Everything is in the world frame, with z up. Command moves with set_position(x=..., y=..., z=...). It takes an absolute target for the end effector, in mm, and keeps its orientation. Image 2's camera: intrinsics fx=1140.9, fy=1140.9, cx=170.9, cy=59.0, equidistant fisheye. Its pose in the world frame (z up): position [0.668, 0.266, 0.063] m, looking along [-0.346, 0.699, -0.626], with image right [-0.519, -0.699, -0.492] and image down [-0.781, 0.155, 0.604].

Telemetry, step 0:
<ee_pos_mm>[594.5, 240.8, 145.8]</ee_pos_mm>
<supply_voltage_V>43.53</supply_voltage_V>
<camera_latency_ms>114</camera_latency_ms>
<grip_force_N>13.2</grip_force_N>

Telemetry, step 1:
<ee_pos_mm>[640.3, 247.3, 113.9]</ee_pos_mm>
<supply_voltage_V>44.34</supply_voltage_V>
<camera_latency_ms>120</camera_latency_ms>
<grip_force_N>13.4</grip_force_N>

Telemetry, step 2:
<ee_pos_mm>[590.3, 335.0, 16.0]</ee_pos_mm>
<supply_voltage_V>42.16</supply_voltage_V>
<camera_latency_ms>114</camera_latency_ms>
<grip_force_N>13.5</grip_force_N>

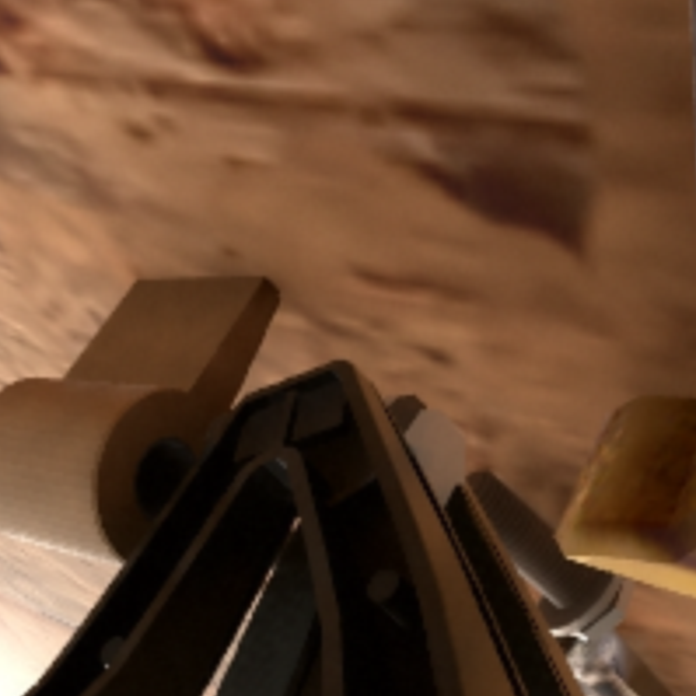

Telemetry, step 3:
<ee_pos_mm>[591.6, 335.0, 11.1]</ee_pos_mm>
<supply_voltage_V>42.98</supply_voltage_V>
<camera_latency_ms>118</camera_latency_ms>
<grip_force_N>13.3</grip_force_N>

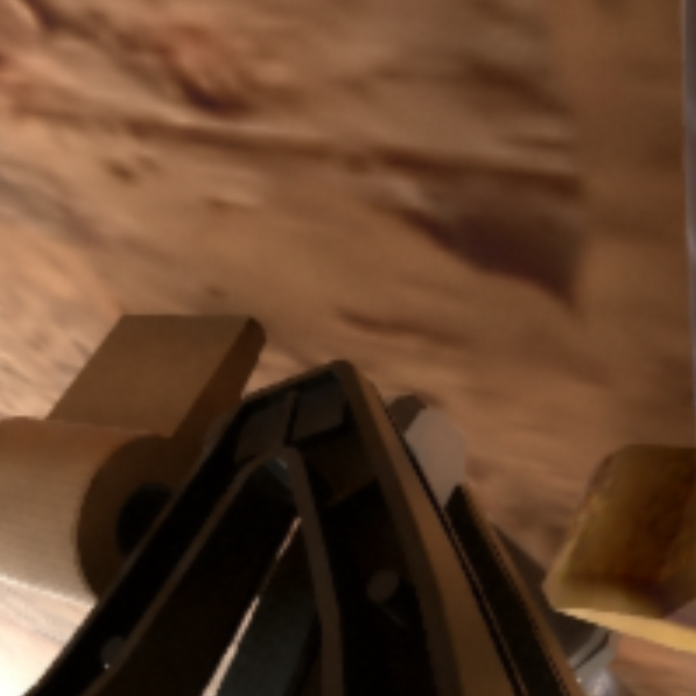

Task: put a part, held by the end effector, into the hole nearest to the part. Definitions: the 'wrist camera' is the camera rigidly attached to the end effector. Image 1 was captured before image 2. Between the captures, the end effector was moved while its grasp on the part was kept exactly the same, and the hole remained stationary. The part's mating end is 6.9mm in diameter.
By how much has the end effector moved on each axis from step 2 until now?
[1.3, 0.0, -4.9]
